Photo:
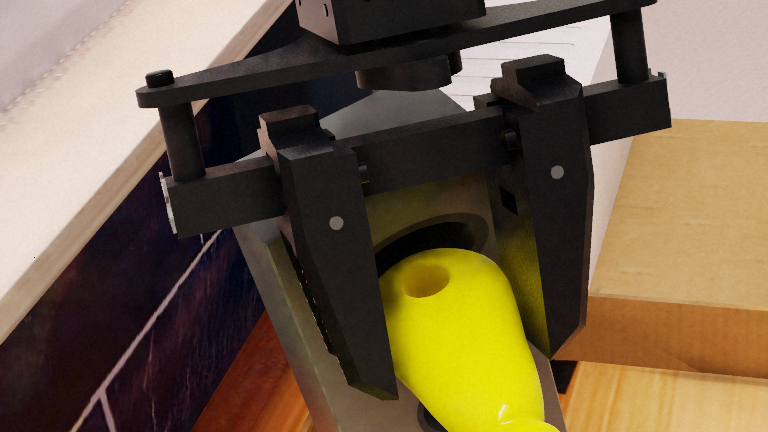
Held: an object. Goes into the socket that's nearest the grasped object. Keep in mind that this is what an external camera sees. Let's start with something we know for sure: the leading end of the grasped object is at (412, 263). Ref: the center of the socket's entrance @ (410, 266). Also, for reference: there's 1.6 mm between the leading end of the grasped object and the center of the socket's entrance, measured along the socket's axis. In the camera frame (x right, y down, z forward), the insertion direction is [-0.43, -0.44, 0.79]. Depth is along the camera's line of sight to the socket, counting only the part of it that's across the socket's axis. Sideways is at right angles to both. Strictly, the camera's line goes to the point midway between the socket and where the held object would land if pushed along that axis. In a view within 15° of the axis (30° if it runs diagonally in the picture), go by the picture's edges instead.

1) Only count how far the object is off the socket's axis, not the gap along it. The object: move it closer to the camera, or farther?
Farther
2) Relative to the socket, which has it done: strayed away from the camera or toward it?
toward
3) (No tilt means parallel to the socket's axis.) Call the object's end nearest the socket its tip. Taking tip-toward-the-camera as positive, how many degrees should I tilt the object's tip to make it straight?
-7 degrees
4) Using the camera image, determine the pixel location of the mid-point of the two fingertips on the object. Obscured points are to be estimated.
(458, 360)
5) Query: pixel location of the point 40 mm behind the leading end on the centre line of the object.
(485, 395)
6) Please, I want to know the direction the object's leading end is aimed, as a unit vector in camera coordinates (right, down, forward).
[-0.35, -0.63, 0.70]
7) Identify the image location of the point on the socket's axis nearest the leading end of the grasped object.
(413, 269)
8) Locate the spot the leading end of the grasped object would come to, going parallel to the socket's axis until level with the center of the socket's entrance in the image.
(409, 260)
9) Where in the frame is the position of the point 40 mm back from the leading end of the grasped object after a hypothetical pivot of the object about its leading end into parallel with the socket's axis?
(503, 359)
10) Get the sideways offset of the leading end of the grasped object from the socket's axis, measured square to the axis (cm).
0.17 cm
